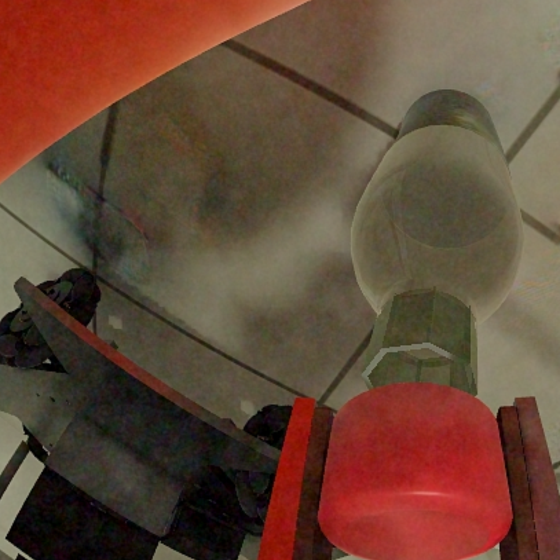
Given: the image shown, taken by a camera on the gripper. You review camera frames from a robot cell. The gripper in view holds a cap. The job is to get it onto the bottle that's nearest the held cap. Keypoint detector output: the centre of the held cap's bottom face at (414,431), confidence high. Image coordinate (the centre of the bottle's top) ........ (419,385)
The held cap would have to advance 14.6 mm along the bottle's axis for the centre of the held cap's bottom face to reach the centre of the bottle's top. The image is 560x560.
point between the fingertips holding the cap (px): (415,427)
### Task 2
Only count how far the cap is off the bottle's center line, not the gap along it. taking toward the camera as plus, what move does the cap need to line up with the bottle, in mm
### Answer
-3 mm
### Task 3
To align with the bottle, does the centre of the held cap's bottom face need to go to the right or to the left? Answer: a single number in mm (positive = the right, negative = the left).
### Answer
0
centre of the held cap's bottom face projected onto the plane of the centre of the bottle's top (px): (421,376)
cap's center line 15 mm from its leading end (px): (415,499)
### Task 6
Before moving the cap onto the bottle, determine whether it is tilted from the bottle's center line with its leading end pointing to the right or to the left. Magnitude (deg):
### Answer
6° left
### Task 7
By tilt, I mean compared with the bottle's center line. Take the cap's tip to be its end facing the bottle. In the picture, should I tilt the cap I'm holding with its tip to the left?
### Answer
No
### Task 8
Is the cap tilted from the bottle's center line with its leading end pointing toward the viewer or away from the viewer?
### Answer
away
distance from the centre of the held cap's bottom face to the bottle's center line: 3 mm
